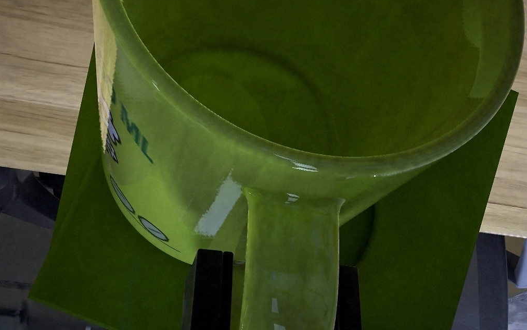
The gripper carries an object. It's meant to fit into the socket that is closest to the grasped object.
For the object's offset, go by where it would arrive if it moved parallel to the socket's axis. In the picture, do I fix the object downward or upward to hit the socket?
Fix it downward in the picture.
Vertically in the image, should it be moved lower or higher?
Lower
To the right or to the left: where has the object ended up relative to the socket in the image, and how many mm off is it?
To the left, 21.5 mm
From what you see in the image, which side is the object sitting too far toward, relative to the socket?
The left
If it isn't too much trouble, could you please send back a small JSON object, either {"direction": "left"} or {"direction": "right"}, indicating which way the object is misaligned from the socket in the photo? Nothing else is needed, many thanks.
{"direction": "left"}
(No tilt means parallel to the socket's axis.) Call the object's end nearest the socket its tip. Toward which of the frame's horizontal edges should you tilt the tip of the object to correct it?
Toward the top edge
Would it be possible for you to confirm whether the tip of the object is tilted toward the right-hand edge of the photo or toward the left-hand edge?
It is tilted toward the left-hand edge.
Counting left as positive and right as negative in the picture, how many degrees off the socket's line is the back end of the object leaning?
-6°
